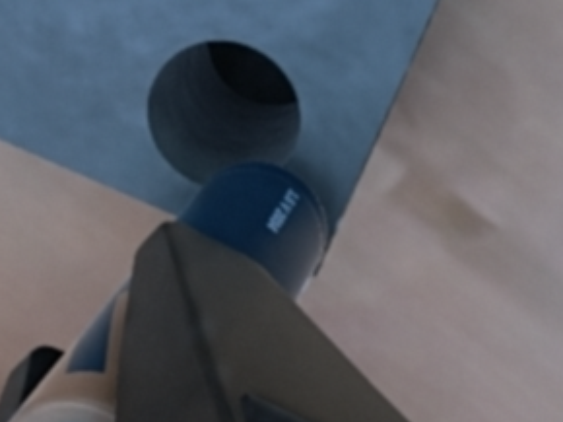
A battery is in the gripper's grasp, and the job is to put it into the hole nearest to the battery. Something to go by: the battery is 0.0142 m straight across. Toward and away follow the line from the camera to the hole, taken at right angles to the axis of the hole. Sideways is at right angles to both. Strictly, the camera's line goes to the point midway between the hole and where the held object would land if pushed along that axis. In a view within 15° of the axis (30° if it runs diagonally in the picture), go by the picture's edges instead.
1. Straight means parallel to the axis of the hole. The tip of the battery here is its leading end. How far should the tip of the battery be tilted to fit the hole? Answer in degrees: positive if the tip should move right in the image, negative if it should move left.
-4°

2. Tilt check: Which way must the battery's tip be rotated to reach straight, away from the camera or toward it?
The tip must be rotated 4° away from the camera.

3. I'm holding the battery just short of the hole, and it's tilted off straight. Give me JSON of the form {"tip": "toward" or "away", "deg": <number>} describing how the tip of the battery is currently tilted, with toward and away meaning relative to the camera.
{"tip": "toward", "deg": 4}

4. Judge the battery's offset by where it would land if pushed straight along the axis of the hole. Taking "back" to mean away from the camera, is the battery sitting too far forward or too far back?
too far back

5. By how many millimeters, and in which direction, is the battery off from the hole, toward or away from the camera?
8 mm away from the camera
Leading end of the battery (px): (261, 223)
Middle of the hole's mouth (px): (222, 116)
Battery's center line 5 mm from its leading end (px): (248, 242)
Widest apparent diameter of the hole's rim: 157 px
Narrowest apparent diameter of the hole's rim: 146 px
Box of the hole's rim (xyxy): [146, 40, 300, 189]
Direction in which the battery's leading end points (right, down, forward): [0.32, -0.33, 0.89]
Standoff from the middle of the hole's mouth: 1 mm
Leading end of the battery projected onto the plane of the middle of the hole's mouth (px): (263, 218)
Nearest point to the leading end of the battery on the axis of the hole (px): (220, 120)
